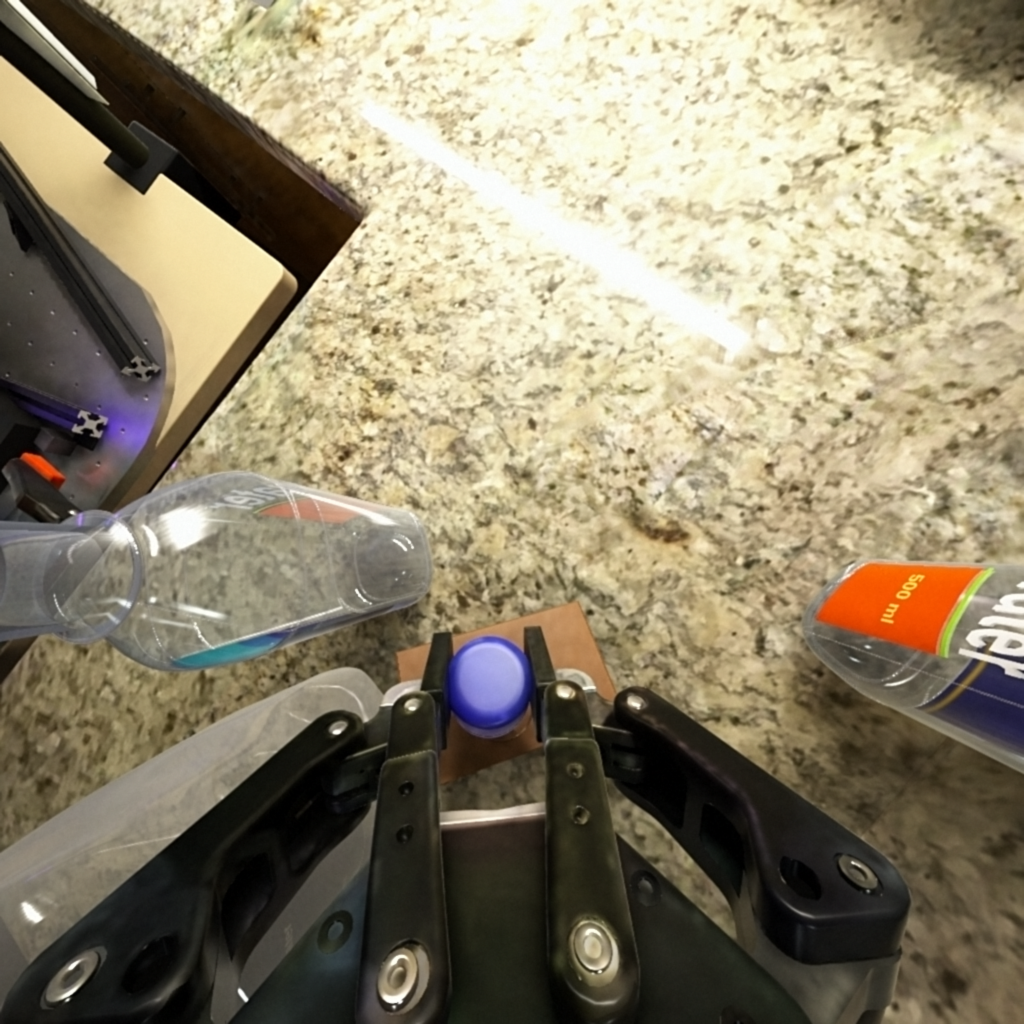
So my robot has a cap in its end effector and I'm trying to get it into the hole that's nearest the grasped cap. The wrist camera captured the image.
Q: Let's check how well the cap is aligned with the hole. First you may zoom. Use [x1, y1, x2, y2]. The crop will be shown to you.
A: [410, 600, 600, 790]
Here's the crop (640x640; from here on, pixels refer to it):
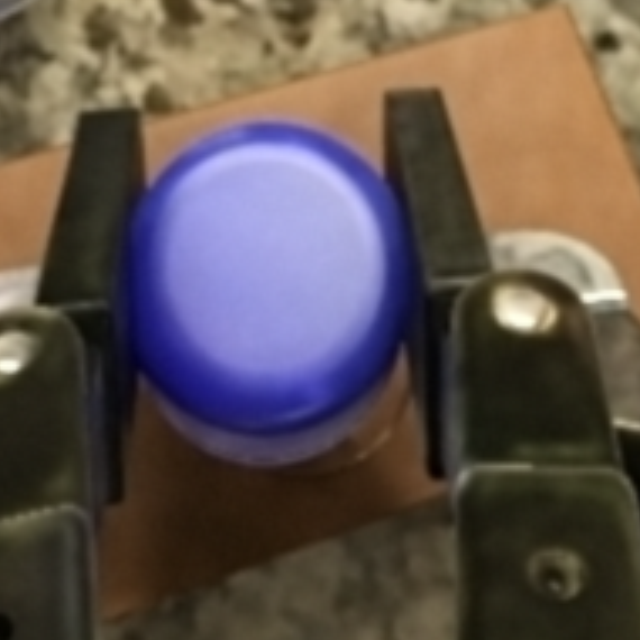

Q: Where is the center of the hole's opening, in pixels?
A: (305, 334)

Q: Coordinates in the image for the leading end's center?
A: (269, 307)

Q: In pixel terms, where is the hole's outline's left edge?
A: (185, 333)

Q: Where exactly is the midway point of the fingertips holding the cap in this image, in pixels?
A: (263, 170)

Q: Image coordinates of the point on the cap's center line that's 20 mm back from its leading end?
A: (267, 265)

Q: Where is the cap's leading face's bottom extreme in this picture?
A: (264, 464)

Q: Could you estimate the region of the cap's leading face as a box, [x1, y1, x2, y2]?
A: [133, 169, 404, 464]

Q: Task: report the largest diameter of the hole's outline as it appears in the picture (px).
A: 266 px

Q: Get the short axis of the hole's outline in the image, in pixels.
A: 238 px

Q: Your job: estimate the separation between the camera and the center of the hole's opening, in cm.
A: 19.3 cm

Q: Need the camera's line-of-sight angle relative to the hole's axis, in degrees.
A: 8 degrees

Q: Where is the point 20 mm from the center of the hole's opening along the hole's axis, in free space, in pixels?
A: (317, 315)

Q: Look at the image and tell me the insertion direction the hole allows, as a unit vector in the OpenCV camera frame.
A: [-0.10, 0.54, 0.83]

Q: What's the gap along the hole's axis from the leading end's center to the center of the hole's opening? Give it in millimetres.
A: Unclear when looking along the axis: about 22 to 42 mm. A side view would settle it.

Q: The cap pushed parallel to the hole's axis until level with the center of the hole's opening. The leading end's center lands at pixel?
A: (258, 340)

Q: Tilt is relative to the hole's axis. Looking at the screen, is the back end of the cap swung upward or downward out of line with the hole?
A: upward

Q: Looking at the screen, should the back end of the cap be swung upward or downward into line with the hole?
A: downward

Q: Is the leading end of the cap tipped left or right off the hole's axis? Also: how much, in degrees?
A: right, 4 degrees

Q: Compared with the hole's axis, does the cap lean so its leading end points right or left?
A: right

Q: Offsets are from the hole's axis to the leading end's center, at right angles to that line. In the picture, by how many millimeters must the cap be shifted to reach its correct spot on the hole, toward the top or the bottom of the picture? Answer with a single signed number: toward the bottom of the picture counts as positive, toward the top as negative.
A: -0.7 mm

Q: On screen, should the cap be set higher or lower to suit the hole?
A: higher
